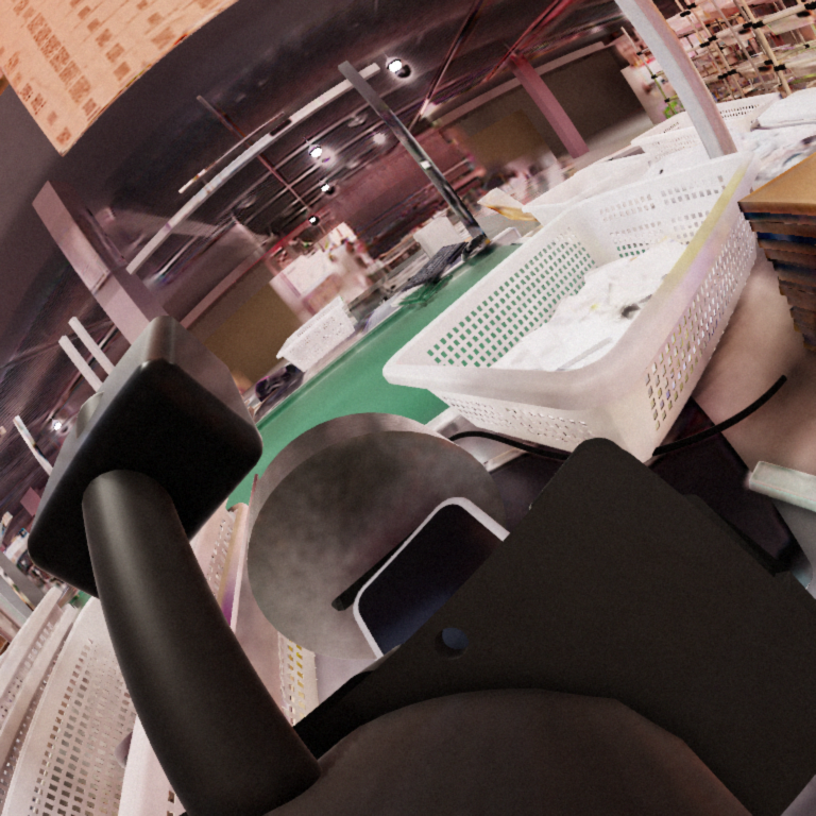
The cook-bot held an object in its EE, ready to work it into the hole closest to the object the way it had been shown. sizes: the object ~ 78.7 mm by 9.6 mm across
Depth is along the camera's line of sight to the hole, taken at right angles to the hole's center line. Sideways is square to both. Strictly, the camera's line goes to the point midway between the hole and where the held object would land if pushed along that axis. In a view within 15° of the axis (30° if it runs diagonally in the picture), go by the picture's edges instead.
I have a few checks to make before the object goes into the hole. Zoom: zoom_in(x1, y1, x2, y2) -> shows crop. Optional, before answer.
zoom_in(280, 400, 530, 650)
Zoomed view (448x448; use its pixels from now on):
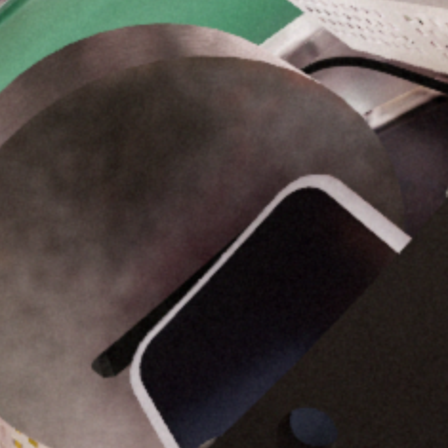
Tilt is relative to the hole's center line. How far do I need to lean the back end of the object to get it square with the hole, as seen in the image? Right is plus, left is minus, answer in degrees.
-4°
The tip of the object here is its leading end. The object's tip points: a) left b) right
a
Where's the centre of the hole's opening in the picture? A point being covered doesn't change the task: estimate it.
[192, 293]
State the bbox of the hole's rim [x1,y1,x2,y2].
[92, 200, 294, 377]
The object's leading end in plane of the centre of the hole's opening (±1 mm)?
no
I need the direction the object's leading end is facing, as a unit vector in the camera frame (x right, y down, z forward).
[-0.45, -0.29, 0.84]
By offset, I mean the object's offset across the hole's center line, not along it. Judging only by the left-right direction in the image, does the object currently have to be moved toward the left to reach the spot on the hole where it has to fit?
Yes
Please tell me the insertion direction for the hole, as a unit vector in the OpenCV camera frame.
[-0.33, -0.19, 0.92]
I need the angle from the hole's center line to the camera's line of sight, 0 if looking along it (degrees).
37
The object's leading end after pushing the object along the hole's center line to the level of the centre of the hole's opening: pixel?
[199, 239]
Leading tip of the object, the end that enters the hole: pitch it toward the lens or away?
Away
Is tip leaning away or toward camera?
toward
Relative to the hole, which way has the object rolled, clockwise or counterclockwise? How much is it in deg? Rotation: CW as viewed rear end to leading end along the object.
6 degrees counterclockwise
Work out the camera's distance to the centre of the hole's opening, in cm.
22.6 cm
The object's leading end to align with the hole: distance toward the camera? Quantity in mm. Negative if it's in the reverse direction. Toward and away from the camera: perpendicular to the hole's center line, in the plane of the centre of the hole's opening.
-15.8
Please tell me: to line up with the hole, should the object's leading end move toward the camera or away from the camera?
away
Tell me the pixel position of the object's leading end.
[219, 269]
